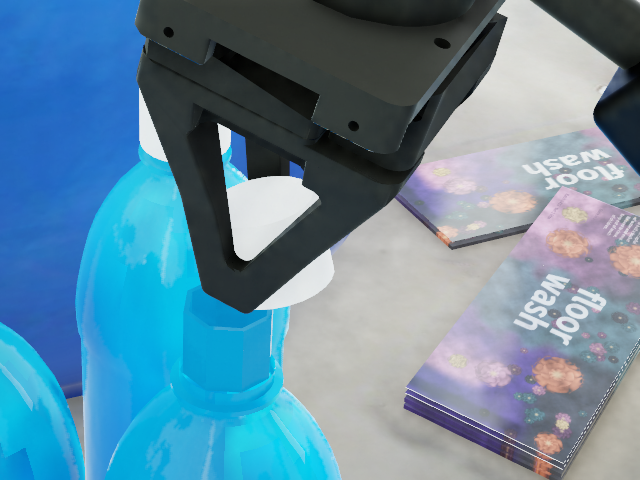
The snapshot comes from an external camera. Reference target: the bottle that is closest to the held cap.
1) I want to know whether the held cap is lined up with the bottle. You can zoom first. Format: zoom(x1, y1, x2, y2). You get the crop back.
zoom(100, 90, 420, 410)
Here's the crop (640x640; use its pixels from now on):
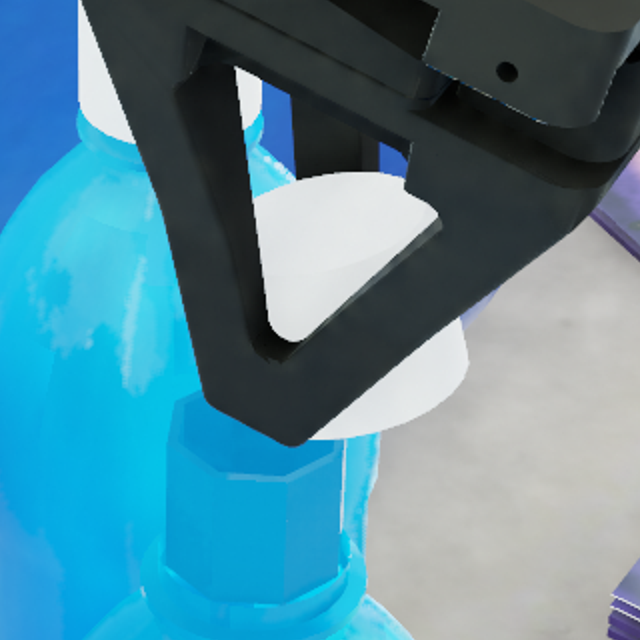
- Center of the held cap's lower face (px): [356, 379]
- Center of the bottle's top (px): [258, 428]
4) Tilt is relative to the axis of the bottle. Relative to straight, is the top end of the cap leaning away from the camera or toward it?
It leans 5.7 degrees away from the camera.
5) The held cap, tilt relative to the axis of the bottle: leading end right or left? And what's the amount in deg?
13.8 degrees right
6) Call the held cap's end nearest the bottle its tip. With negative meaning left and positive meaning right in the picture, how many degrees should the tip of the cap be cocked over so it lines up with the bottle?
-13.8°
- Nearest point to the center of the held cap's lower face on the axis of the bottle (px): [259, 387]
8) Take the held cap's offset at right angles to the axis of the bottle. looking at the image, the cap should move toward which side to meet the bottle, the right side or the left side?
the left side
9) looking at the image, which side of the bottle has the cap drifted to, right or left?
right
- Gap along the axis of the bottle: 7 mm
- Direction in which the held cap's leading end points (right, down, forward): [0.19, 0.87, 0.46]
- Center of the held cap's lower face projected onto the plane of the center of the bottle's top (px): [354, 419]
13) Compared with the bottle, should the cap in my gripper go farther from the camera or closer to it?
It should go closer to the camera.
